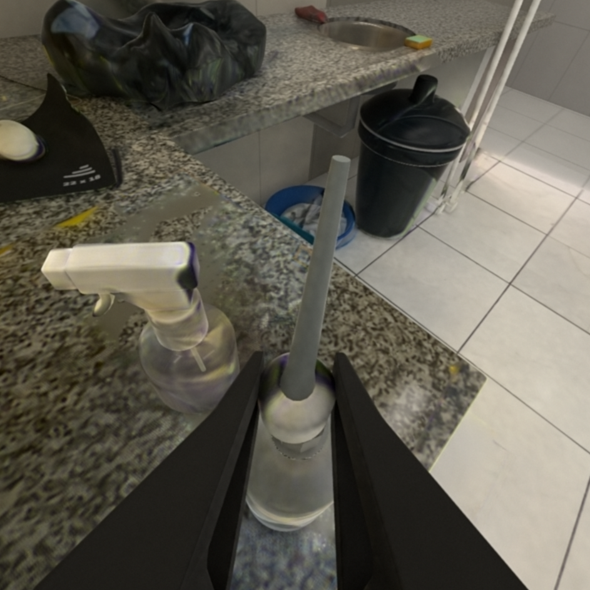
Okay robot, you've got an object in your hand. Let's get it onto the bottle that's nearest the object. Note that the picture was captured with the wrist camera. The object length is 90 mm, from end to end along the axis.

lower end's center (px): (295, 405)
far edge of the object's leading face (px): (302, 371)
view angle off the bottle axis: 18°
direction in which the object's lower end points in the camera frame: [-0.08, 0.59, 0.80]
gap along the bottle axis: 10 mm
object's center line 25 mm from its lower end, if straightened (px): (300, 376)
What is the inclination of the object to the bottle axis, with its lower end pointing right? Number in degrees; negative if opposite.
+1
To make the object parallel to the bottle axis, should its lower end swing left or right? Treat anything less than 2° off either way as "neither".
neither
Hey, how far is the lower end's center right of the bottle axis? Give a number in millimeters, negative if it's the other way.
-3
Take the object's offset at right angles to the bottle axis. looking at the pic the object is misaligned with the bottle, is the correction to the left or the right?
to the right
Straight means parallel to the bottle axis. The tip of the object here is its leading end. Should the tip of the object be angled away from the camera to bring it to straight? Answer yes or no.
no
